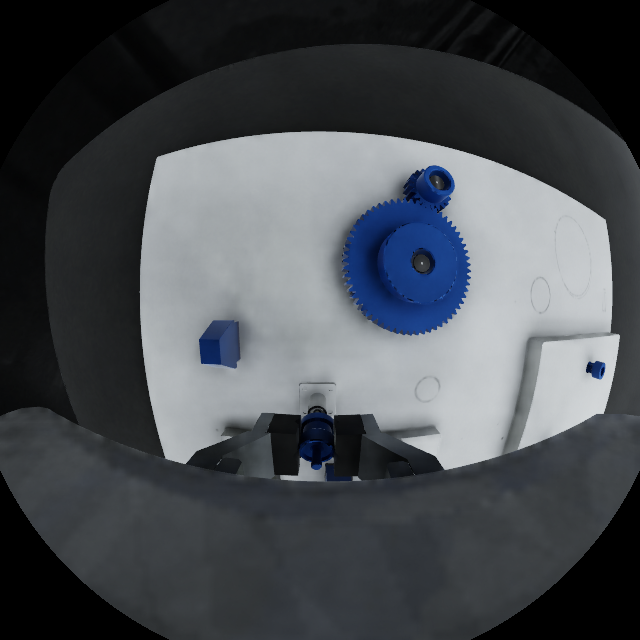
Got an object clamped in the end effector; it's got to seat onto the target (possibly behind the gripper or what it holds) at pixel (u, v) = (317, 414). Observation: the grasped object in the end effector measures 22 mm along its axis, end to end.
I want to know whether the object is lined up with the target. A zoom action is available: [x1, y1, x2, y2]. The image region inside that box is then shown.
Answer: [280, 380, 390, 490]
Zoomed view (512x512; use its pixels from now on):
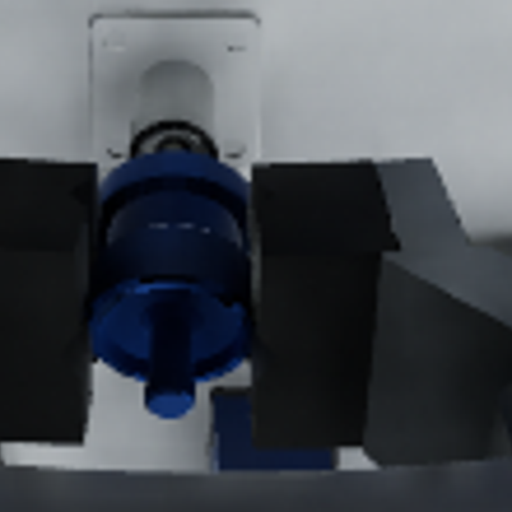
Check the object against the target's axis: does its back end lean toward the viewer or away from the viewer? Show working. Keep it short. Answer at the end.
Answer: If it were straight, the object would be seen about 30° from end-on
It's seen about 42° from end-on
Its back end leans 42 - 30 = 12° away from the viewer, so its leading end points toward the viewer
Answer: Away
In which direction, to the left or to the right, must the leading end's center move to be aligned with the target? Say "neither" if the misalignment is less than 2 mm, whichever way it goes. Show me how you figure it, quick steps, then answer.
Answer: Leading end at [174, 209], target at [173, 162]
Gap along the axis ≈ 5.9 mm
Pushed straight on, it lands at [175, 178]
Its miss has a component of 2.9 px to the right
Scale that way ≈ 10.93 px/mm
Offset = 2.9 / 10.93 = 0.3 mm
Answer: neither
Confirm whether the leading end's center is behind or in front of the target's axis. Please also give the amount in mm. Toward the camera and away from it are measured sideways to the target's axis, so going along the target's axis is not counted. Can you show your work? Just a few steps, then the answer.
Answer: Leading end at [174, 209], target at [173, 162]
Gap along the axis ≈ 5.9 mm
Pushed straight on, it lands at [175, 178]
Its miss has a component of 15.6 px away from the viewer
Scale that way ≈ 9.41 px/mm
Offset = 15.6 / 9.41 = 1.7 mm
Answer: 1.7 mm behind
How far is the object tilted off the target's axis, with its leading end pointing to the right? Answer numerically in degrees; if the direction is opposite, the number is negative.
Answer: 0
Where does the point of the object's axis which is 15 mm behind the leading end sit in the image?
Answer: [170, 334]
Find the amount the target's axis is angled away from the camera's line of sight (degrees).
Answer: 27
